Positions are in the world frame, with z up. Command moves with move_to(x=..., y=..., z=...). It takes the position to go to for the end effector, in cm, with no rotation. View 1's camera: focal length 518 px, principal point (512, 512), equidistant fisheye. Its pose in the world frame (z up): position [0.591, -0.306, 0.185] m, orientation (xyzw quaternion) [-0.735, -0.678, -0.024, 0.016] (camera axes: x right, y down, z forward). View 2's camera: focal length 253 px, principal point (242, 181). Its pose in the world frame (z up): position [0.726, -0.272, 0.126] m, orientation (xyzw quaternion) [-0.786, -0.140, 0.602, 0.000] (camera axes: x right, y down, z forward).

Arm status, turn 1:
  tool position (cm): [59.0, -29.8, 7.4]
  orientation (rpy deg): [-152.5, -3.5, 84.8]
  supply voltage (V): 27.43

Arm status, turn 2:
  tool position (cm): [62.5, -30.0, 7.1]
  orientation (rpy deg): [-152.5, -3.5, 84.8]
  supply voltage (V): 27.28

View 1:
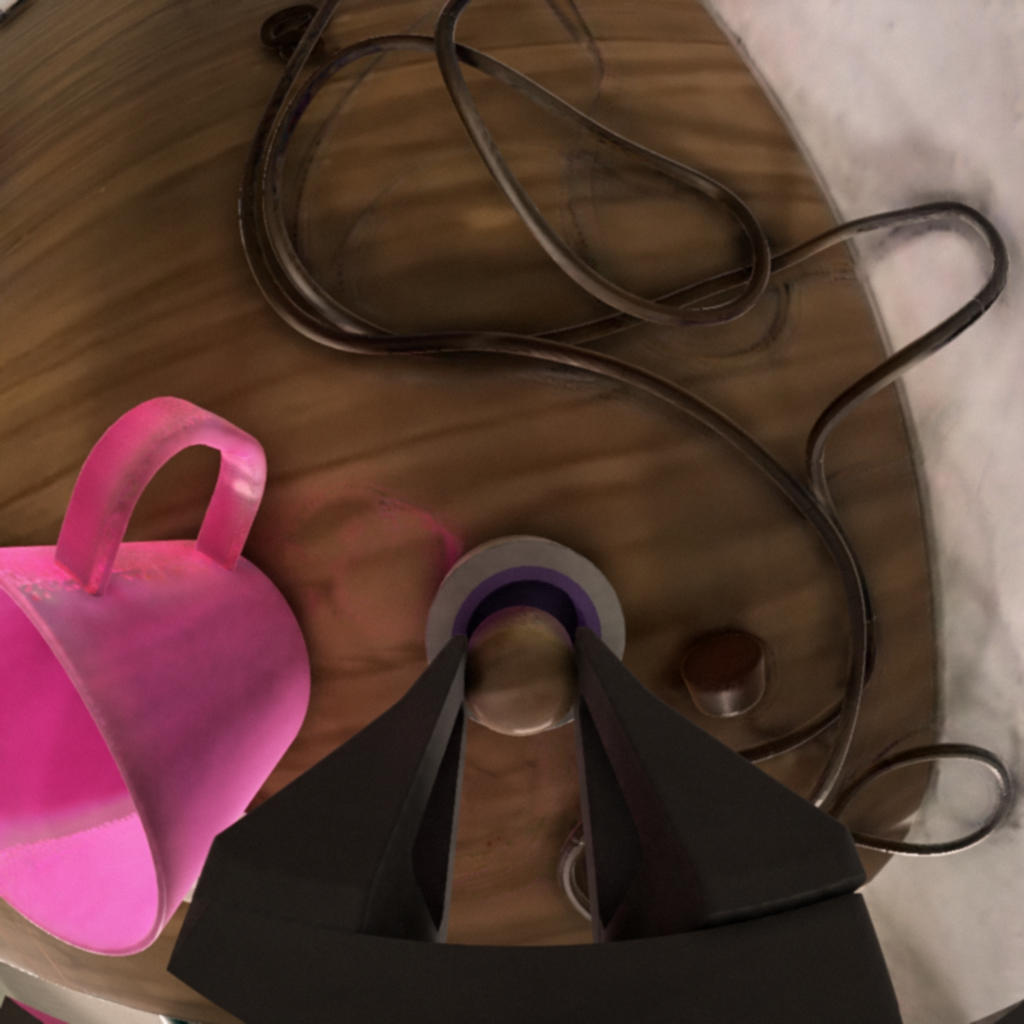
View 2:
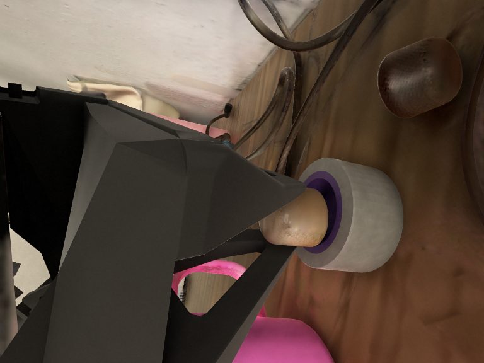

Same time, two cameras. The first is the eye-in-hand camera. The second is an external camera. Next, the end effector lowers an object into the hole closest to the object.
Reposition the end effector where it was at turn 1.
move_to(x=59.0, y=-29.8, z=7.4)
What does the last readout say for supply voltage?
27.28 V
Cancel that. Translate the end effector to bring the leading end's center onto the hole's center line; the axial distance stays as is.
move_to(x=62.2, y=-29.8, z=7.1)
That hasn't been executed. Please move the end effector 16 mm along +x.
move_to(x=64.1, y=-30.0, z=7.1)
